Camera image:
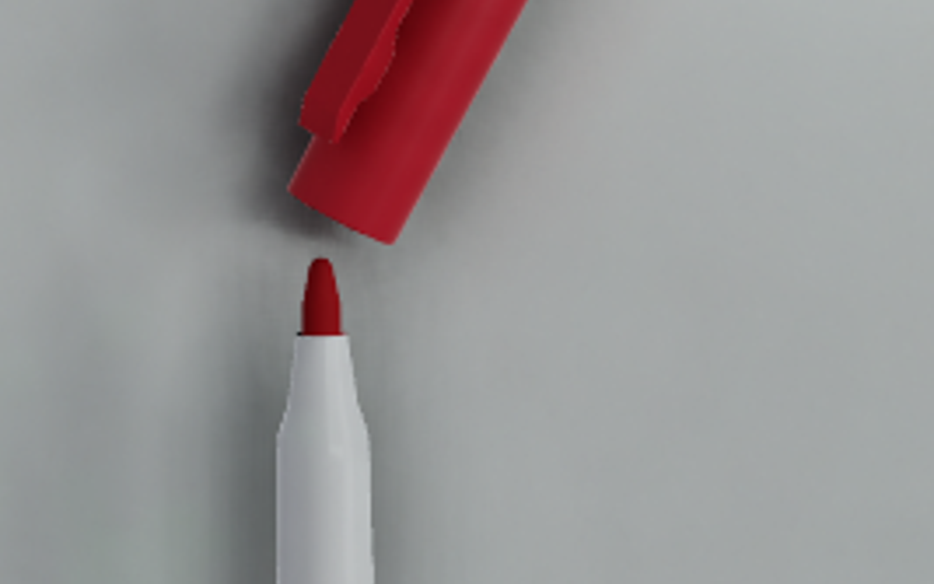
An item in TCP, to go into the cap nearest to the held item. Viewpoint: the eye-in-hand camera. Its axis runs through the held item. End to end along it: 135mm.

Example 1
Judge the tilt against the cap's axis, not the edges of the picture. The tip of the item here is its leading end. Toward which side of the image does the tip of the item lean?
Left
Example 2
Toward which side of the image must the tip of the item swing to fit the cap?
Right
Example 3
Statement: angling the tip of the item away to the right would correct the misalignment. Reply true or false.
true
